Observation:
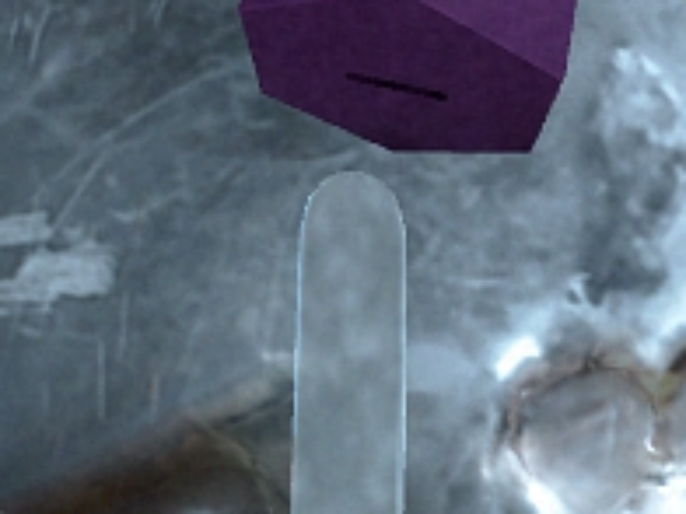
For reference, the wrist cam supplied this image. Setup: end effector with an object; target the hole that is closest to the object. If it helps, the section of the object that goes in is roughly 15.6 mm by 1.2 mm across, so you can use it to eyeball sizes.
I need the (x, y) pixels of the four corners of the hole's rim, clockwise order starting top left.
(344, 71), (448, 94), (447, 101), (344, 79)
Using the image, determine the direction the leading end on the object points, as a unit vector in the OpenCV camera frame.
[0.03, -0.95, 0.31]
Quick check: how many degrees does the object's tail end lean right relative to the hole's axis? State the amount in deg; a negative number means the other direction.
13.1
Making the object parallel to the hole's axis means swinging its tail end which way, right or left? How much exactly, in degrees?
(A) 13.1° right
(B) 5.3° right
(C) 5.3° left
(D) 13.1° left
D
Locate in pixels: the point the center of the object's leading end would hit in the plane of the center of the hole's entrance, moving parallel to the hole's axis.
(379, 74)
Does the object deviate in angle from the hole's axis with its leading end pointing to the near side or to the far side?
Far side
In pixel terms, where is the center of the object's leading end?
(353, 172)
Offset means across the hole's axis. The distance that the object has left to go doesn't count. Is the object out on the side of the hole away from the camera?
No
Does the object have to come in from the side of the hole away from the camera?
No
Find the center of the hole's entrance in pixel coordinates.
(396, 86)
